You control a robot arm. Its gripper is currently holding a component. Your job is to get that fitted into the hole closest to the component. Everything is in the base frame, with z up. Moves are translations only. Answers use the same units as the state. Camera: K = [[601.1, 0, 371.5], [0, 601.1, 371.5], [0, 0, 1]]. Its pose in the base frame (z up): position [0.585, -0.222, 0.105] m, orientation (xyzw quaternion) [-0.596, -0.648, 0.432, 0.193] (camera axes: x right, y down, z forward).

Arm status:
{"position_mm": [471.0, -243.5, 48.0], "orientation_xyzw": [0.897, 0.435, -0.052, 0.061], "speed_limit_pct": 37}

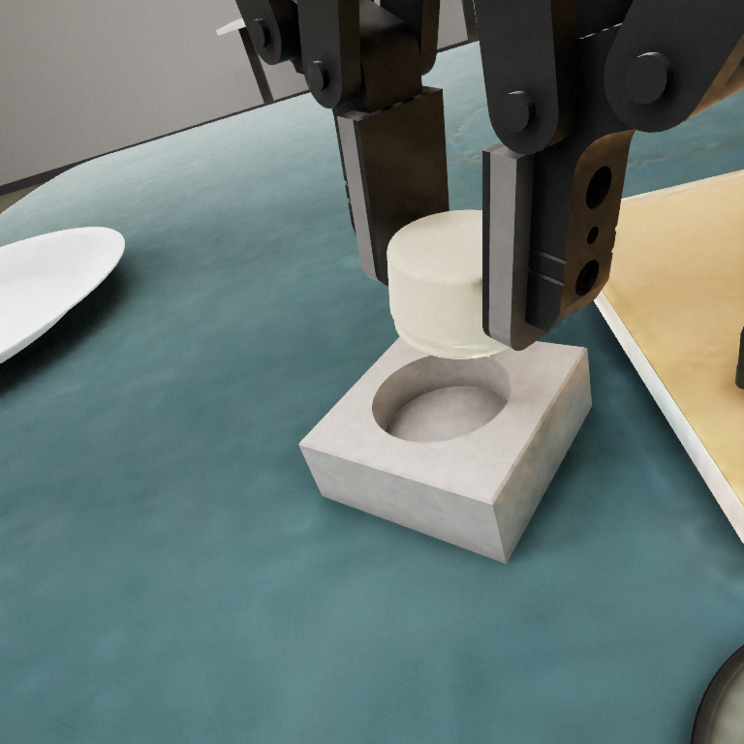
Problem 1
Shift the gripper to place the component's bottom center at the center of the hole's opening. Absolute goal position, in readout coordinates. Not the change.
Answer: [475.0, -251.7, 30.5]
